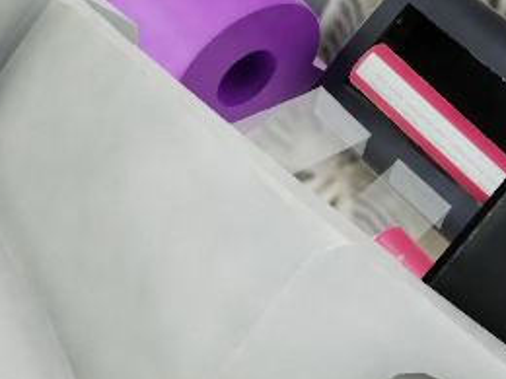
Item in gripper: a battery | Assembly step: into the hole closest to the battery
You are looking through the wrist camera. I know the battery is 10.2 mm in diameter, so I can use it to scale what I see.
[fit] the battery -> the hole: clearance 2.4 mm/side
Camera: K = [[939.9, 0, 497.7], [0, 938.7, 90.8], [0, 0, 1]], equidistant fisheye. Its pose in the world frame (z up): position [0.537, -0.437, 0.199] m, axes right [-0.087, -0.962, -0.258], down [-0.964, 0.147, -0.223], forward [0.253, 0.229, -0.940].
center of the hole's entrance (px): [247, 78]
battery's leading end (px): [374, 240]
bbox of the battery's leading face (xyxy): [352, 220, 395, 260]
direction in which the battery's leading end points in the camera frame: [-0.68, -0.65, 0.34]
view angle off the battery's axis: 71 deg
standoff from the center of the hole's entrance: 47.0 mm
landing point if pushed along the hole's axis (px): [223, 74]
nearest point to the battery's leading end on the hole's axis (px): [395, 239]

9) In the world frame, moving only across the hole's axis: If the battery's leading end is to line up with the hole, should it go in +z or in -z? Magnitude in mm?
-z, 7.8 mm

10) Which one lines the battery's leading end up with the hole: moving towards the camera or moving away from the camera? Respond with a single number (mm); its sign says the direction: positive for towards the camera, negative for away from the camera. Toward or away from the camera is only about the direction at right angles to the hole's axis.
-7.3

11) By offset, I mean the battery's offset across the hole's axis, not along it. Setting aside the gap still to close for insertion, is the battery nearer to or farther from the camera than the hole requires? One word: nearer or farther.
nearer

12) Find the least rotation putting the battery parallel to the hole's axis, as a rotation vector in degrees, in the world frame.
[0, 0, 0]

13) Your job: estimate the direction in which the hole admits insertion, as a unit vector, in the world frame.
[0.76, 0.65, 0.00]

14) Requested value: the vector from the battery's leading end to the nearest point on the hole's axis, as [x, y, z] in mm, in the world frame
[0.8, -1.0, -7.8]

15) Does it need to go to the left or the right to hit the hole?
right
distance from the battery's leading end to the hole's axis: 7.9 mm
